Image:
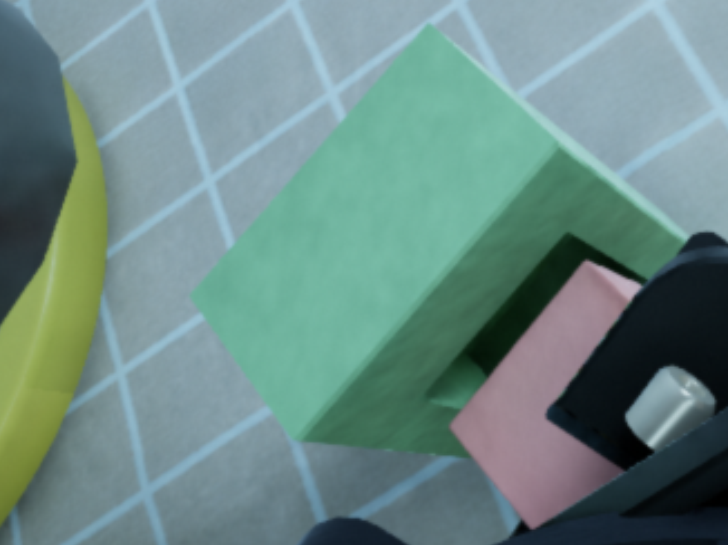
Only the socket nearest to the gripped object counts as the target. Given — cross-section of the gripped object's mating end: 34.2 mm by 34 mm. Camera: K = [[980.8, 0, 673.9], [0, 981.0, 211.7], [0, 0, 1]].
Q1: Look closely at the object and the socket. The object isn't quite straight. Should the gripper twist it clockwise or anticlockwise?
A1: clockwise
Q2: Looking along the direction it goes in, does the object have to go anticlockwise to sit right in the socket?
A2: No
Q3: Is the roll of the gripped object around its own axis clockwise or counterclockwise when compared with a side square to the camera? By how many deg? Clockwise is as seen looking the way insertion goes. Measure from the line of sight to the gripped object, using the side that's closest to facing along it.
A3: 15° counterclockwise
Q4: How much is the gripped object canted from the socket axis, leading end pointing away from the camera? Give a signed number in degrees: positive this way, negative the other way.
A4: 2
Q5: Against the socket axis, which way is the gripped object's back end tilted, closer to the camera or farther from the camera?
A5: Closer
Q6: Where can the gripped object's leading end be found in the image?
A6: (567, 356)
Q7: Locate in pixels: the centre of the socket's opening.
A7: (543, 335)
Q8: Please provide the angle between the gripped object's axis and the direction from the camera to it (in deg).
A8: 64
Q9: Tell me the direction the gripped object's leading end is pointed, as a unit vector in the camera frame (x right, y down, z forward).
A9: [-0.67, -0.59, 0.46]
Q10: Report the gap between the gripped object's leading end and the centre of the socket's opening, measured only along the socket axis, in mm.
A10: 6.8
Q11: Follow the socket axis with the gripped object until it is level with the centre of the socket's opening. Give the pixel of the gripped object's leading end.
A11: (542, 329)
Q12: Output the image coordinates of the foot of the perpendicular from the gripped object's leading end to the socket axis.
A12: (568, 361)
